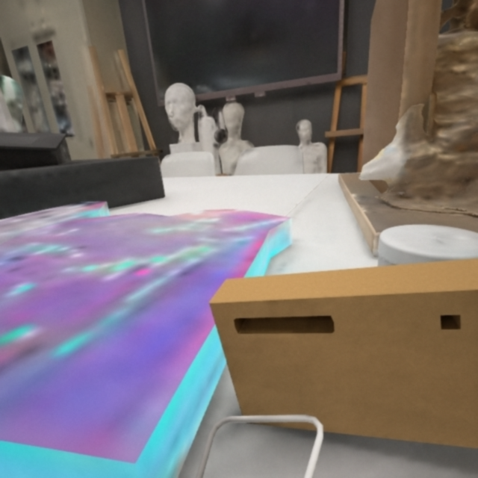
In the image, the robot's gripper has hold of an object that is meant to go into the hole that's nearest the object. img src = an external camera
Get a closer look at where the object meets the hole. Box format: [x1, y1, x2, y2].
[220, 258, 440, 478]
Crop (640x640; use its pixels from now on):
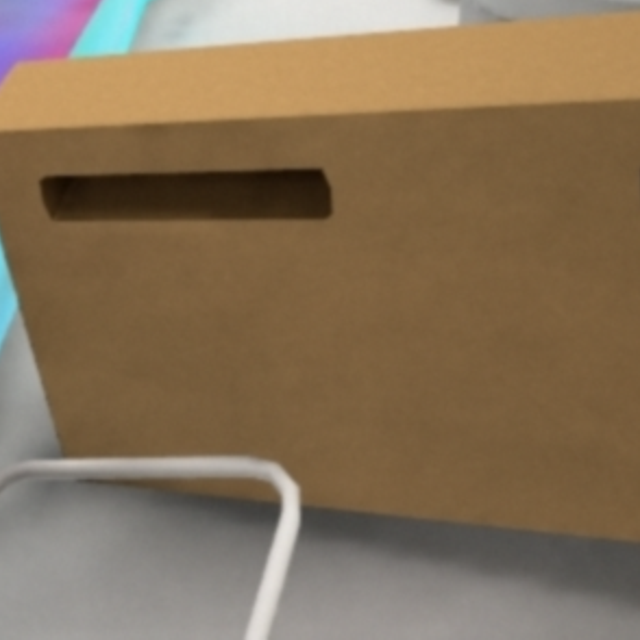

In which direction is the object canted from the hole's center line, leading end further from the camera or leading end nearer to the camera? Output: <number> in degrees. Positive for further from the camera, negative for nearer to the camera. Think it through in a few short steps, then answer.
Leading end at (135, 460)
10 mm back along its center line: (106, 563)
If it were straight, that would be at (109, 567)
The difference has a component of 2.0 px nearer to the camera
At about 7.84 px/mm, that's 2.0 / 7.84 = 0.3 mm
Its back end leans asin(0.3 / 10) = 2° that way, so its leading end points further from the camera
=> 2

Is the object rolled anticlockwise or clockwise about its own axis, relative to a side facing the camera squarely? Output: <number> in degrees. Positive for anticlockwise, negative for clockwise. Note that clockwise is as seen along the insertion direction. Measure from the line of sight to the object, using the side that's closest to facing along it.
32

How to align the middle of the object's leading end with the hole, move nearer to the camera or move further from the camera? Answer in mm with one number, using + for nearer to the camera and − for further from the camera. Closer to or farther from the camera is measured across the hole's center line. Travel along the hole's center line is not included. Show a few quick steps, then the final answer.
Leading end at (135, 460), hole at (177, 196)
Gap along the axis ≈ 33.0 mm
Pushed straight in, it lands at (189, 234)
Its miss has a component of 31.9 px further from the camera
Scale that way ≈ 6.34 px/mm
Offset = 31.9 / 6.34 = 5.0 mm
=> 5.0

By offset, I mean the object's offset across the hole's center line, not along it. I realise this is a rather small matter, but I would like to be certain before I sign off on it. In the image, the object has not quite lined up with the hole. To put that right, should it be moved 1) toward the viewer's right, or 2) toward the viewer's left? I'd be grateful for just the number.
2

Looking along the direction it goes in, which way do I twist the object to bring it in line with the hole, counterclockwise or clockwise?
Twist it 9° clockwise.

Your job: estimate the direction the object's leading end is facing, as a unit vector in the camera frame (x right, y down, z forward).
[0.33, -0.30, 0.90]
